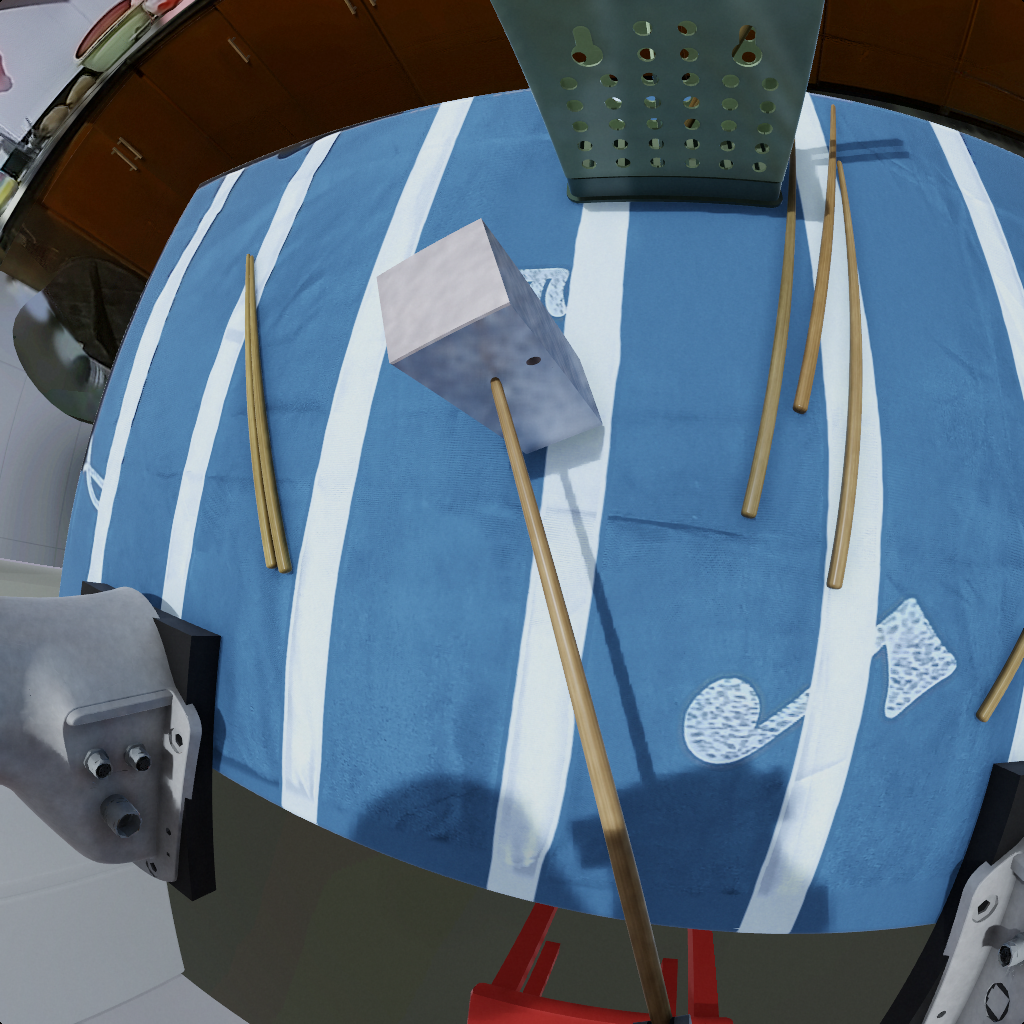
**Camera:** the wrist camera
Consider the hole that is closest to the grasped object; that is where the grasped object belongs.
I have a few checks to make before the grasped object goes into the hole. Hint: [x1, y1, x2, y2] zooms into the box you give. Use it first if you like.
[400, 310, 570, 480]
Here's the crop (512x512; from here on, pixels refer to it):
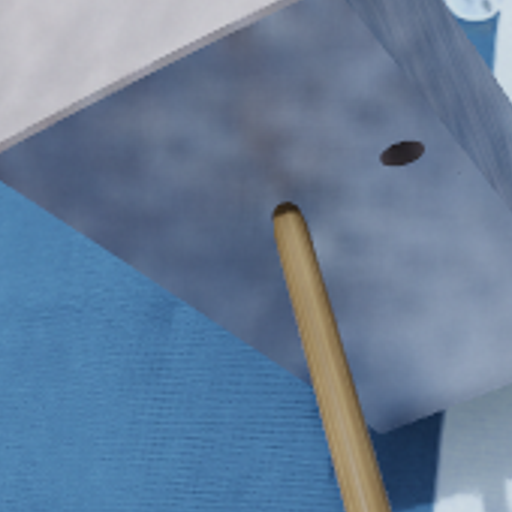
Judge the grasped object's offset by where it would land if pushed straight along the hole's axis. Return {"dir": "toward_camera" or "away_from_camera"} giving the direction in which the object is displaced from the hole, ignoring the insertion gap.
{"dir": "away_from_camera"}
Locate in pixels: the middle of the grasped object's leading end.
(284, 206)
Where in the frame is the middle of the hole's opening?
(402, 153)
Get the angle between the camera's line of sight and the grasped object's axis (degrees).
58.8 degrees
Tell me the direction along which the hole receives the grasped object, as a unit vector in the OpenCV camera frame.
[-0.24, -0.94, 0.25]
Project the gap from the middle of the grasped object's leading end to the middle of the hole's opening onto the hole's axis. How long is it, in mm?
1.8 mm
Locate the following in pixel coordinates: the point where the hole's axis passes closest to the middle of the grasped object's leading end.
(406, 166)
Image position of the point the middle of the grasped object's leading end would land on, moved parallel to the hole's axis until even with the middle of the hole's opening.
(280, 193)
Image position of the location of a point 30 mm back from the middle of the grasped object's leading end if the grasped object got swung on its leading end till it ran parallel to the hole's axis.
(351, 451)
